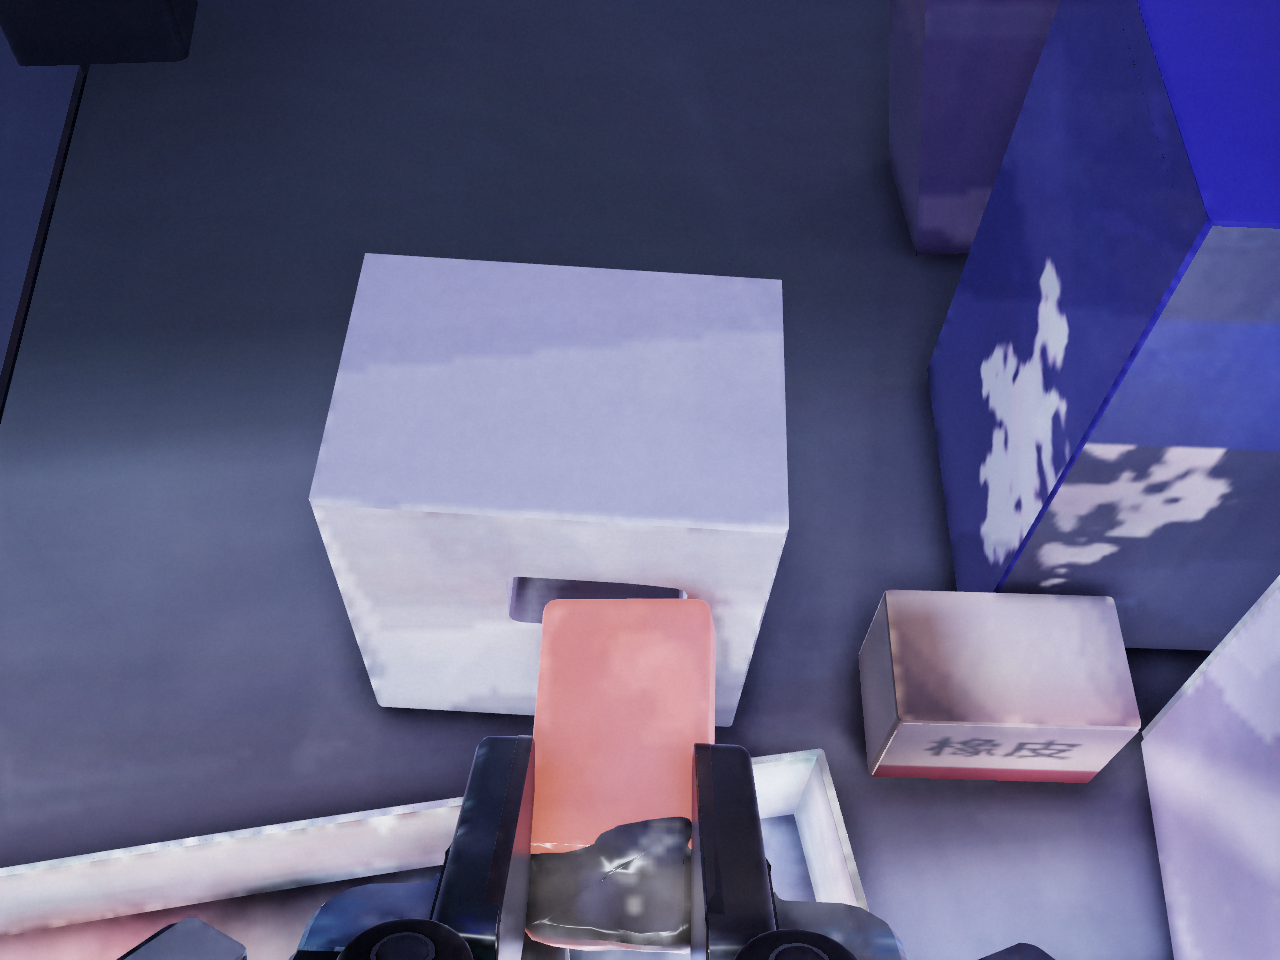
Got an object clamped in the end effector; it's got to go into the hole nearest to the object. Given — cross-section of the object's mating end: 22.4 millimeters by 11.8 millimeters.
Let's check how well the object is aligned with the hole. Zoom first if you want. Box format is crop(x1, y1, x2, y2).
crop(320, 300, 980, 960)
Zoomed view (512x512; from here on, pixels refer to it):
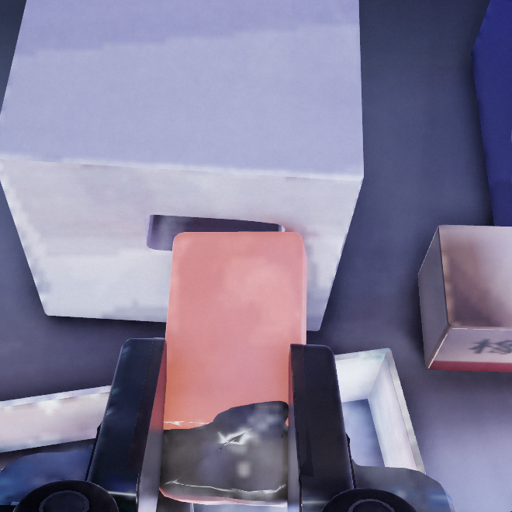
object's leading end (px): (241, 240)
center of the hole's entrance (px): (214, 236)
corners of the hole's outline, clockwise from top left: (143, 213), (286, 222), (280, 258), (147, 250)
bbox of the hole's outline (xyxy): [143, 213, 286, 258]
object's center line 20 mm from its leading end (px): (235, 353)
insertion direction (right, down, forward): [0.04, -0.83, 0.55]
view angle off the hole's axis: 62.6 degrees
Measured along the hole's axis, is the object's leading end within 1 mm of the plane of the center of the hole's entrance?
yes
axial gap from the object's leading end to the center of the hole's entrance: 1.0 mm
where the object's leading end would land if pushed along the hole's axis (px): (241, 235)
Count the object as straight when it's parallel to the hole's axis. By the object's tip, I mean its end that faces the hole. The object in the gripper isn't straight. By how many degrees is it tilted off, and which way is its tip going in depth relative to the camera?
6.8°, tip toward the camera
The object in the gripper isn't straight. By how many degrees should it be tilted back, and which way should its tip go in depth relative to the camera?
6.8°, tip away from the camera
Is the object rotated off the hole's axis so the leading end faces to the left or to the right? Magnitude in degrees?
left, 0.3 degrees
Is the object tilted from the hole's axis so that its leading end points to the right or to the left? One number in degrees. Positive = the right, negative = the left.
-0.3
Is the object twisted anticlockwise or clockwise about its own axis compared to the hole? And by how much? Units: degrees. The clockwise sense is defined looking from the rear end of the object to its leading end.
anticlockwise, 10.5 degrees
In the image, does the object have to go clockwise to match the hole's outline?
Yes.
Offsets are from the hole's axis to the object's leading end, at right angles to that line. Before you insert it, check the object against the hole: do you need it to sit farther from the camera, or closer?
Farther
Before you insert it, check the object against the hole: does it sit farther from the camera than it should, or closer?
Closer
